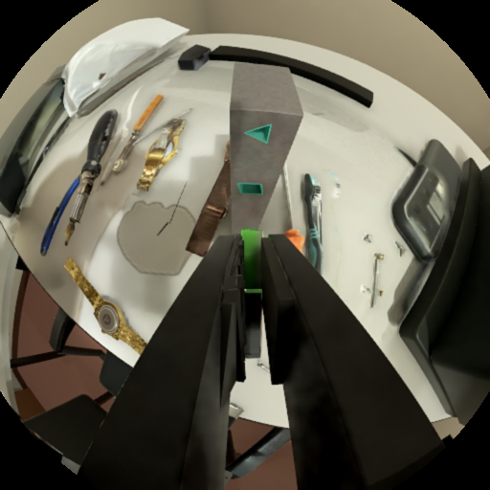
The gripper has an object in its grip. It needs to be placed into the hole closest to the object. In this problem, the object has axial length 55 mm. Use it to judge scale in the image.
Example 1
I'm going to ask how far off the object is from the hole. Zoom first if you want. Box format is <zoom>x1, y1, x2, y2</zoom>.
<zoom>170, 170, 380, 380</zoom>
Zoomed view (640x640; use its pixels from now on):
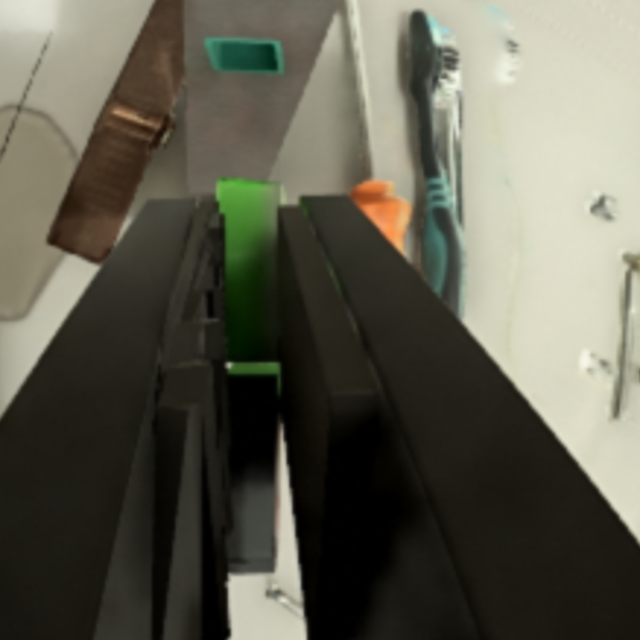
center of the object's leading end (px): [252, 182]
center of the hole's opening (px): [246, 56]
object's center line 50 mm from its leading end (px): [249, 537]
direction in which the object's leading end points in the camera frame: [0.01, -0.98, 0.22]
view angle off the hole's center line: 61 degrees
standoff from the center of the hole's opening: 24.2 mm
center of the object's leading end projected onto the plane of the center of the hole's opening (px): [251, 35]
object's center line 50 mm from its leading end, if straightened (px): [251, 537]

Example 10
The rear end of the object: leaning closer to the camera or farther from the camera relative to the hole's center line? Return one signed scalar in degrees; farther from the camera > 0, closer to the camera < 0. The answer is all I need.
0

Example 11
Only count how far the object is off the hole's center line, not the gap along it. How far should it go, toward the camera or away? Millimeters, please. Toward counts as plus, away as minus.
-6.9 mm

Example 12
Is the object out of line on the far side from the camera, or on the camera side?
On the camera side, 6.9 mm.
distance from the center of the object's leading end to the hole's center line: 7.0 mm
